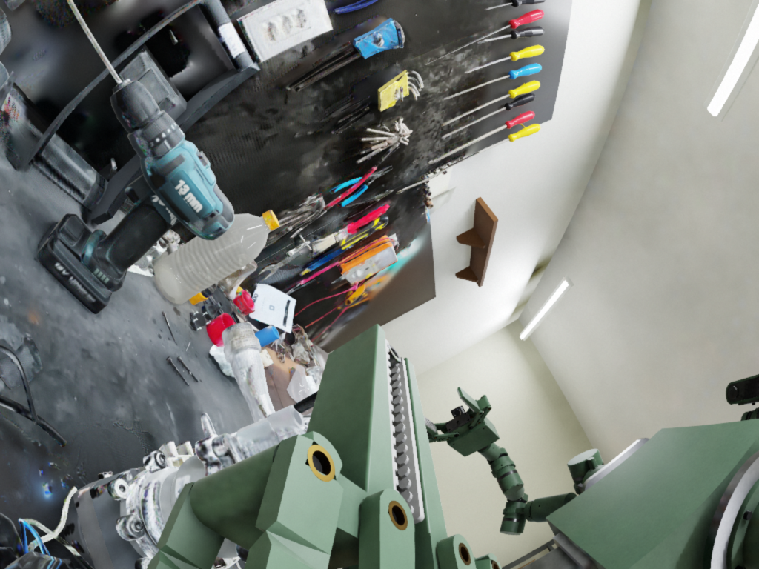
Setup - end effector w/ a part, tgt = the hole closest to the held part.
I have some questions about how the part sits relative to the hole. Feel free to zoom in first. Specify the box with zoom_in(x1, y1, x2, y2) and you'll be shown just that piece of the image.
zoom_in(270, 330, 370, 430)
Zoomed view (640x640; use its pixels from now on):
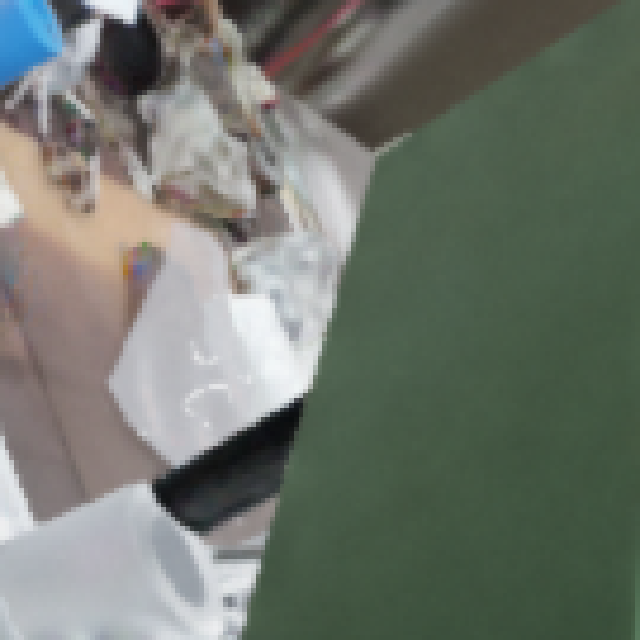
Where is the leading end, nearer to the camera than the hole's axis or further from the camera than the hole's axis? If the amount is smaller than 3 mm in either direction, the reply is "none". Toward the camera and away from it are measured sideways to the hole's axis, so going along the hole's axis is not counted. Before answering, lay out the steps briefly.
Leading end at (175, 509), hole at (180, 560)
Gap along the axis ≈ 1.1 mm
Pushed straight in, it lands at (160, 516)
Its miss has a component of 2.0 px further from the camera
Scale that way ≈ 5.16 px/mm
Offset = 2.0 / 5.16 = 0.4 mm
=> none
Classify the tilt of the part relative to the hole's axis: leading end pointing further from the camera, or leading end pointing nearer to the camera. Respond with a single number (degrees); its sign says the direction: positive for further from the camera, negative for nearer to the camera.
15
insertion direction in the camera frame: [-0.88, 0.47, -0.03]
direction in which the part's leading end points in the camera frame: [-0.81, 0.54, 0.21]
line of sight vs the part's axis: 56 degrees
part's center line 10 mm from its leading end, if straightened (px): (306, 447)
